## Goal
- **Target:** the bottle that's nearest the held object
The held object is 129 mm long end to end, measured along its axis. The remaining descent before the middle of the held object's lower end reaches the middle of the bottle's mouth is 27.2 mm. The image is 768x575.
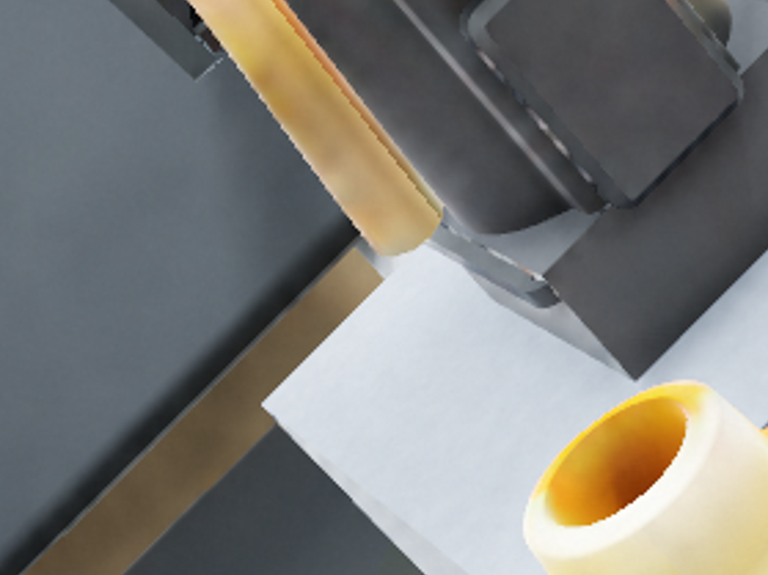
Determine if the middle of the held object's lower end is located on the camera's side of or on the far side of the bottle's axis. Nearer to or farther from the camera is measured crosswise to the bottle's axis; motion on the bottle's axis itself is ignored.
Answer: Far side
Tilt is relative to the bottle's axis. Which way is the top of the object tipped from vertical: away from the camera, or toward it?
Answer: toward
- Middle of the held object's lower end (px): (414, 232)
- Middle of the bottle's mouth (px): (615, 463)
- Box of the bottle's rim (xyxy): [547, 400, 686, 527]
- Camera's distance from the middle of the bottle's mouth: 25.8 cm
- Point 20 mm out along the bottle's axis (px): (472, 305)
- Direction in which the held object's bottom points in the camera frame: [0.62, 0.57, 0.54]
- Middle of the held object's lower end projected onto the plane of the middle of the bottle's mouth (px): (610, 449)
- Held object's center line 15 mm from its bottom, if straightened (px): (298, 104)
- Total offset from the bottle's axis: 2.6 mm
